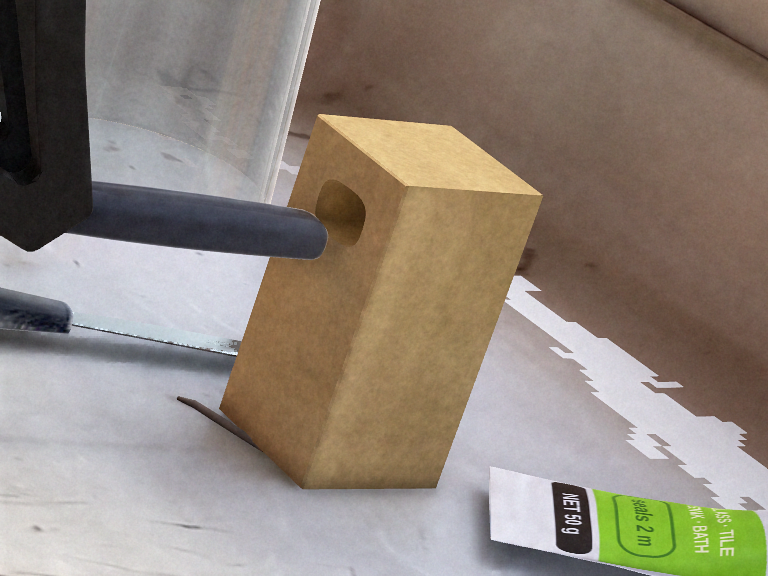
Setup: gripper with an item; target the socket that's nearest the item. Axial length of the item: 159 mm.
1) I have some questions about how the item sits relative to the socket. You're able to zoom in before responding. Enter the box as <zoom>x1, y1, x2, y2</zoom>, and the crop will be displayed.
<zoom>70, 20, 480, 430</zoom>
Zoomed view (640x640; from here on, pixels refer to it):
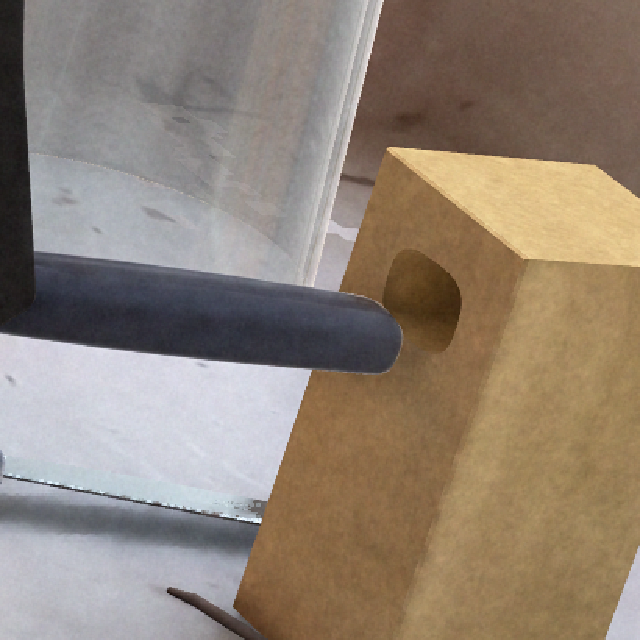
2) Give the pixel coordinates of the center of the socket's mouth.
[421, 301]
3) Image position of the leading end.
[392, 337]
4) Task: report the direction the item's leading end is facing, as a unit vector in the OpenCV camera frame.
[0.87, 0.09, 0.48]
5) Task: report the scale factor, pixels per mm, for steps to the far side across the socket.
4.9
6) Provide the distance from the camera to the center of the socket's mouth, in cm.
58.9 cm
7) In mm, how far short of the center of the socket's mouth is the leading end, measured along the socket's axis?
4 mm
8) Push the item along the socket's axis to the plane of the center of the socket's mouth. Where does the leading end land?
[418, 339]
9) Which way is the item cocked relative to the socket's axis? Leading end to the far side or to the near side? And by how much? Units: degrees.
near side, 9.6°
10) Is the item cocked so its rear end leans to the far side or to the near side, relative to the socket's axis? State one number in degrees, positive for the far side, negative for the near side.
+9.6
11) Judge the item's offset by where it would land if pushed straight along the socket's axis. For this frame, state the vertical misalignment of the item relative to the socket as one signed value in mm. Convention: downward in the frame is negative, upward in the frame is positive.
-5 mm
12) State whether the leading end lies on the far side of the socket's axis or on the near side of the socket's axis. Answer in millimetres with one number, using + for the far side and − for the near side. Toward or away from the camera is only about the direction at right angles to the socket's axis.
0
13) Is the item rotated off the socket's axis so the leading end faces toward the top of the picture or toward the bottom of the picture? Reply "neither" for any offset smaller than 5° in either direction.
neither
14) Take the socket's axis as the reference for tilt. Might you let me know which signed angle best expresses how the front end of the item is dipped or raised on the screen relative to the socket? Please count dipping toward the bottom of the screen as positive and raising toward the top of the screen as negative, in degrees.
+2.8°
